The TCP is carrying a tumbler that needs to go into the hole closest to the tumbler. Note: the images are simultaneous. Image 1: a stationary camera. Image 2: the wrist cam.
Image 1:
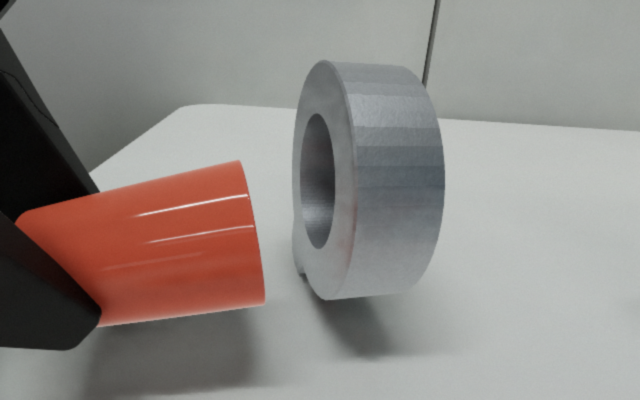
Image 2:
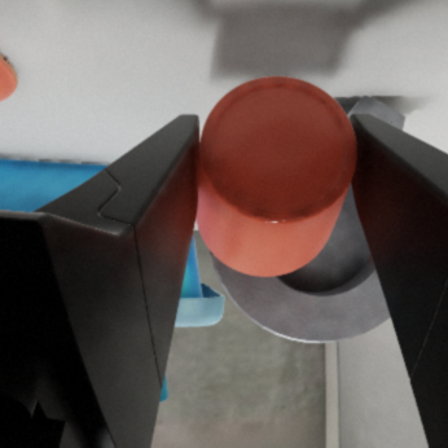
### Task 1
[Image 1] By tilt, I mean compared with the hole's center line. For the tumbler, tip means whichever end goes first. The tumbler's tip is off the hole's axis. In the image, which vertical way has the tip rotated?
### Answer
Up
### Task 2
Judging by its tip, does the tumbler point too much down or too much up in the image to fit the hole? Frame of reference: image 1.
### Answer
up
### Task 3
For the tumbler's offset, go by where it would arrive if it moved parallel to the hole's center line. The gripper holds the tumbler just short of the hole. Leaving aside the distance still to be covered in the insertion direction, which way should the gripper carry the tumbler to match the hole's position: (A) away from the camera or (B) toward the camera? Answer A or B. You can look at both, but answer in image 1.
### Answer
A
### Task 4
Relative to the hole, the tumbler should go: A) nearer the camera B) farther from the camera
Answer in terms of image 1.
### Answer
B
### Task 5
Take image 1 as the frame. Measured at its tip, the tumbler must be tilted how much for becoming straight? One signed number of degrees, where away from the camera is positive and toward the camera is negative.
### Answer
+2°
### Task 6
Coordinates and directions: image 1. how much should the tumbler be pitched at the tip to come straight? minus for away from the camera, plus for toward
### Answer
-2°
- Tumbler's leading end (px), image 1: (251, 231)
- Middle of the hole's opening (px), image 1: (314, 181)
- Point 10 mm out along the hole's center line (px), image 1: (285, 182)
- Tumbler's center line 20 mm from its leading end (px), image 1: (177, 245)
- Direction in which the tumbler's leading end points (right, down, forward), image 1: [0.96, -0.17, 0.24]
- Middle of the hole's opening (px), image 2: (324, 230)
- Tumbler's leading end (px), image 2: (265, 207)
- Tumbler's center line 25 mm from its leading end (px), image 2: (270, 184)
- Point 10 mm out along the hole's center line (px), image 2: (330, 228)
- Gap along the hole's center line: 23.5 mm
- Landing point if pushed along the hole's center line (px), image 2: (259, 213)
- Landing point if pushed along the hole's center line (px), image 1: (331, 227)
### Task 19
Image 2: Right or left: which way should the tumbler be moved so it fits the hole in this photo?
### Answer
right
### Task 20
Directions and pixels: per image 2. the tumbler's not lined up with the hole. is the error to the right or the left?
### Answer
to the left
